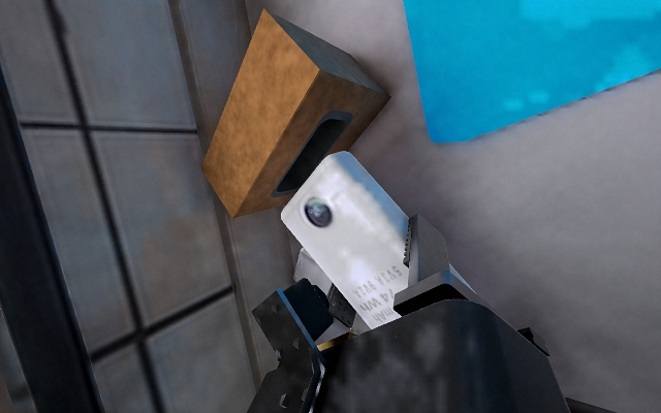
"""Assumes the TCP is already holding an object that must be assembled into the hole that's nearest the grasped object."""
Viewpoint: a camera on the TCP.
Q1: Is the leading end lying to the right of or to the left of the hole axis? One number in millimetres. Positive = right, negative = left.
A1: -10.7

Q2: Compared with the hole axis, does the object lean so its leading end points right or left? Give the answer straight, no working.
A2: left

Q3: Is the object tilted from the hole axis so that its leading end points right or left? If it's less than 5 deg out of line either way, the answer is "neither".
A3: neither

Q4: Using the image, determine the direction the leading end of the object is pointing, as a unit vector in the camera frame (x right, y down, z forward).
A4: [-0.65, -0.76, 0.11]

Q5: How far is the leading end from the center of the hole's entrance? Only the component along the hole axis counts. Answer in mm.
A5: 13.9 mm

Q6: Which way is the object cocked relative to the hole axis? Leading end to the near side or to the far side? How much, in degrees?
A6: 8 deg to the near side

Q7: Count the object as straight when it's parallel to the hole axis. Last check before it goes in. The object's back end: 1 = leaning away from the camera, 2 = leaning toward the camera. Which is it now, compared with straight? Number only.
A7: 1

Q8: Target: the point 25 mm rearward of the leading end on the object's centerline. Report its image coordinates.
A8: (331, 209)

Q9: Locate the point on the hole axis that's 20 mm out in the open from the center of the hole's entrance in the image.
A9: (326, 179)

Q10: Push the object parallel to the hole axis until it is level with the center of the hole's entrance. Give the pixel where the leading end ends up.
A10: (297, 168)

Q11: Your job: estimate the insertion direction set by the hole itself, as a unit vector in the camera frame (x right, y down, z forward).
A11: [-0.59, -0.77, 0.25]

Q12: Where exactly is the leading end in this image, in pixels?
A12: (308, 182)

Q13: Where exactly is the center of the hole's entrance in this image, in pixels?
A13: (309, 159)

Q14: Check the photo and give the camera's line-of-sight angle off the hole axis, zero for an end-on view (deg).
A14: 65

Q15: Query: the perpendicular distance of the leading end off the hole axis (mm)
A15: 10.7
